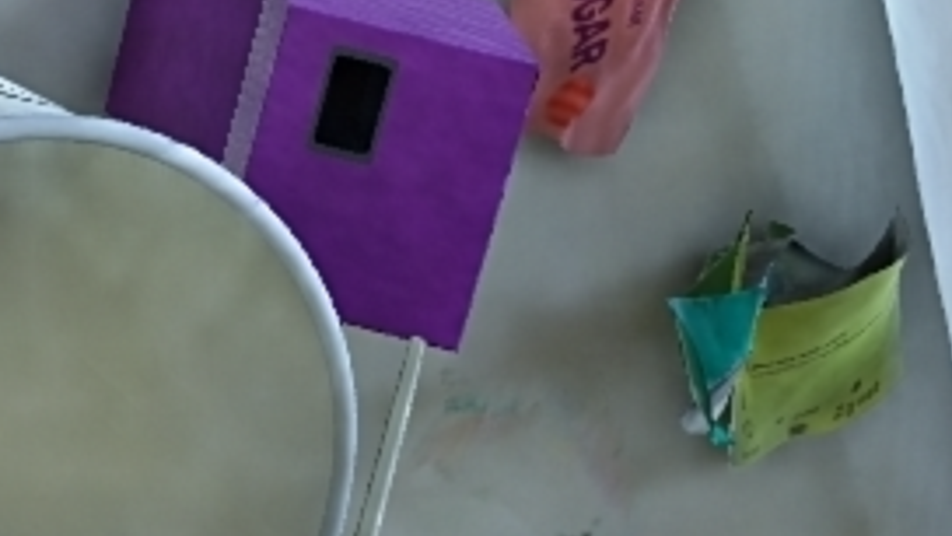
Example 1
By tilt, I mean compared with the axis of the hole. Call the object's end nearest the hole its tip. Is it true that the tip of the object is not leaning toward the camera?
Yes

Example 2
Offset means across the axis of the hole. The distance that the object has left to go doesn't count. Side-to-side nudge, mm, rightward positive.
1.0 mm

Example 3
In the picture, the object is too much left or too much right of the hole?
Too much left

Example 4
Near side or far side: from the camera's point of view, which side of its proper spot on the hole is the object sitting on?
Far side

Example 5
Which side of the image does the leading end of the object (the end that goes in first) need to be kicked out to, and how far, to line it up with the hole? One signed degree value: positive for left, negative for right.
10°

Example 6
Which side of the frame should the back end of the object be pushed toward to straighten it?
Right
